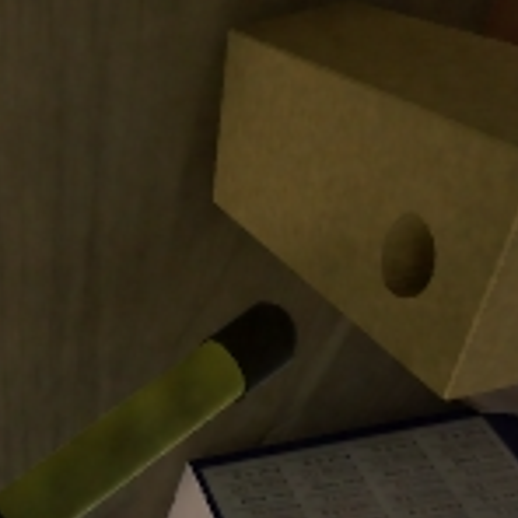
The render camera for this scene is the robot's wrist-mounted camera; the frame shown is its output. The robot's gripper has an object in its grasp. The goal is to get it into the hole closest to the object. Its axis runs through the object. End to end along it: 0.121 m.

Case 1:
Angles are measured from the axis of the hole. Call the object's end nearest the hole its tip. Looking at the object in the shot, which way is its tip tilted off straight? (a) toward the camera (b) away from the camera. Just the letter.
b
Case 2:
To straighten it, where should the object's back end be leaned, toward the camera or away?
It should be leaned away from the camera.
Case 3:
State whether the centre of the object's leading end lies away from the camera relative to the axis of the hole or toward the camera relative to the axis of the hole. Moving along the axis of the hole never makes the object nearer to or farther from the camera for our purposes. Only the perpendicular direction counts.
Toward
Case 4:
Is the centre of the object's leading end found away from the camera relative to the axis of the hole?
No
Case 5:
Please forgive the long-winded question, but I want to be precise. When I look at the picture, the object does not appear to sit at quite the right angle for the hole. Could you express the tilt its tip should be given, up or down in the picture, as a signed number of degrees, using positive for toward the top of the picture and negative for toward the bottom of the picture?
-19°
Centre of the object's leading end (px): [279, 328]
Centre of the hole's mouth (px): [407, 257]
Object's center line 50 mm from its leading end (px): [47, 484]
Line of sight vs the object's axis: 55 degrees
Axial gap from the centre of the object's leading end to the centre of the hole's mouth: 25 mm
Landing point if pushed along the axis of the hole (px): [421, 295]
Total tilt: 21 degrees
